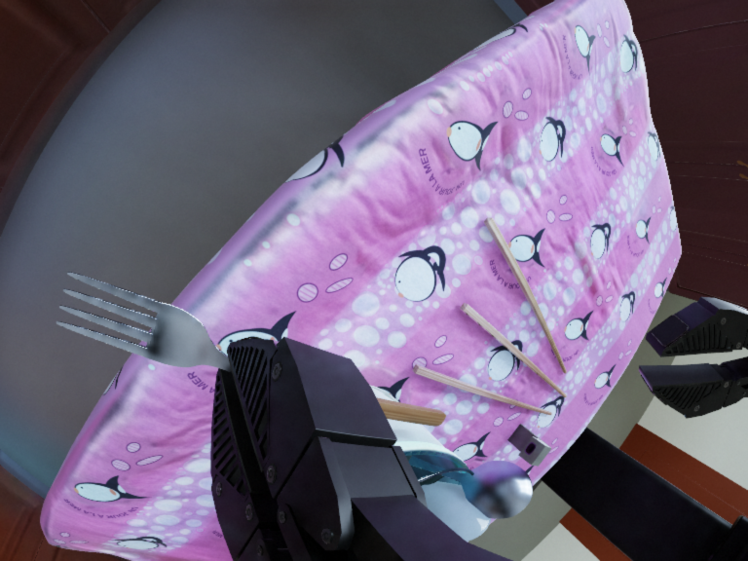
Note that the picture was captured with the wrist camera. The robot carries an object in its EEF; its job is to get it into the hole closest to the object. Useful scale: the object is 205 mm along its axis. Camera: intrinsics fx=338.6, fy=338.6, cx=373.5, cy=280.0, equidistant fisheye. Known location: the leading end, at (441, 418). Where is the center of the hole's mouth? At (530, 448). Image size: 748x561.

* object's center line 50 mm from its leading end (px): (382, 407)
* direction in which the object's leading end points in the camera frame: [0.75, 0.39, 0.54]
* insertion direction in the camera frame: [0.66, 0.49, 0.58]
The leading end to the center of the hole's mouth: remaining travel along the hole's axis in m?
Hard to tell from this far: probably 0.1720 to 0.2130 m. A closer look would settle it.
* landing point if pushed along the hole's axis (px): (532, 448)
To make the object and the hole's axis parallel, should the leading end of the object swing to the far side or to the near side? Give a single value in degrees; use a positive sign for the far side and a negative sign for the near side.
4.8
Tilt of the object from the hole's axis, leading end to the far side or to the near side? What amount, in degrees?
near side, 4.8 degrees
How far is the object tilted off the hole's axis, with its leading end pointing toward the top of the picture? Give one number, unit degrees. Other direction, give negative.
6.5
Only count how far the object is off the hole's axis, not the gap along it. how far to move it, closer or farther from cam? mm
farther, 2.2 mm
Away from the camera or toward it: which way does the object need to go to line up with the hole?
away
